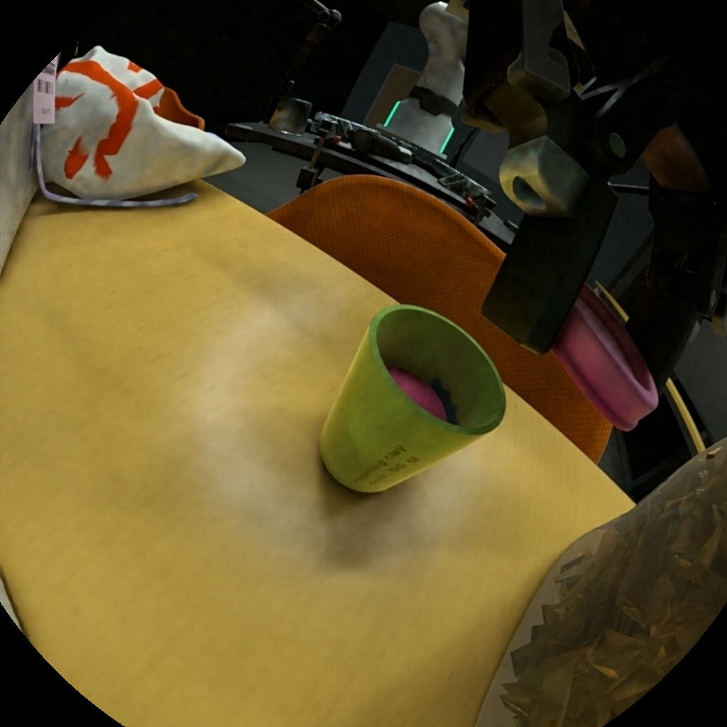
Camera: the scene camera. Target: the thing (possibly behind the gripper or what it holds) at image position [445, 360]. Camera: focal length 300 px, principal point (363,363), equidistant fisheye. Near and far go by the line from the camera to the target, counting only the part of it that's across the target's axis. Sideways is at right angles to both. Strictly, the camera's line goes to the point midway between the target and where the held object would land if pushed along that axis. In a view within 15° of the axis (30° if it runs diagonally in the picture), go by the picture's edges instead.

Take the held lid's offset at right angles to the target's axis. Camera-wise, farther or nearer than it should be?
Farther

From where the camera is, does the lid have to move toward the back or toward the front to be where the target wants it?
front

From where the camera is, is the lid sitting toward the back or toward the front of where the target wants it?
back

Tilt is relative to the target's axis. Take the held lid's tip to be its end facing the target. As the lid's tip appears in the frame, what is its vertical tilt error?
Tip tilted up

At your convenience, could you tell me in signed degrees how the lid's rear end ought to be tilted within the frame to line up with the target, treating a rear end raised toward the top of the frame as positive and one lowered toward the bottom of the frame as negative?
+3°

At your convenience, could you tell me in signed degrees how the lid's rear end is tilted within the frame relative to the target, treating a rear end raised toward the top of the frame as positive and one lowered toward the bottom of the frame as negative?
-3°

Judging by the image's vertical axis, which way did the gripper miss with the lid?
Down

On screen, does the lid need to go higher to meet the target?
Yes

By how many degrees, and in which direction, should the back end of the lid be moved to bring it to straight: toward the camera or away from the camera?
4°, away from the camera
